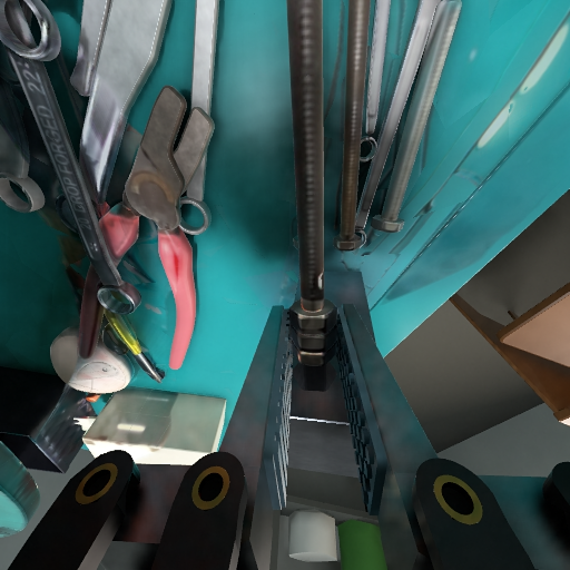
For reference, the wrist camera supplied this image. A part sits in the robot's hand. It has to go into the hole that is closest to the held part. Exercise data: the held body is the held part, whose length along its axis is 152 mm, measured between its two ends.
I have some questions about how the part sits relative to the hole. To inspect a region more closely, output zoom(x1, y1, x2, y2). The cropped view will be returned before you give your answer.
zoom(170, 130, 450, 410)
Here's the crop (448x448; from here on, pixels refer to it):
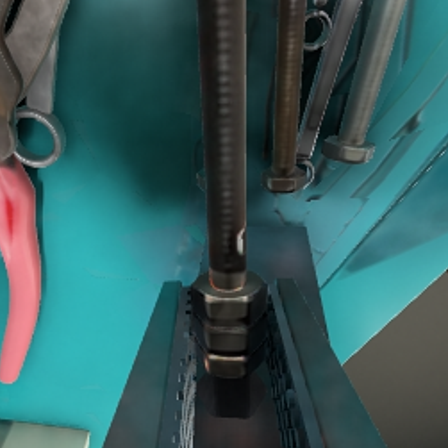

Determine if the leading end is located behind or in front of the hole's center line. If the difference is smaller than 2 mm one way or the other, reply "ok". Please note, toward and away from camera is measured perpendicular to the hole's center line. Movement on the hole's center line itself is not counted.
ok

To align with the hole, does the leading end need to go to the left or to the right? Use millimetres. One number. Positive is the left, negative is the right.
0.1

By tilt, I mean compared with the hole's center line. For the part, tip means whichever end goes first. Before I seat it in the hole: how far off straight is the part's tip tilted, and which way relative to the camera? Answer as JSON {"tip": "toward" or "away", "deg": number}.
{"tip": "toward", "deg": 11}

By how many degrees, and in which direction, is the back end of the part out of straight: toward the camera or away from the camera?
11°, away from the camera
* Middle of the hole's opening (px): (230, 388)
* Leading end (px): (230, 357)
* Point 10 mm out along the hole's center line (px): (230, 365)
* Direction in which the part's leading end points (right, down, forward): [0.07, 0.91, 0.40]
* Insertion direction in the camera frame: [0.08, 0.82, 0.57]
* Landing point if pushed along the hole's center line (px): (231, 388)
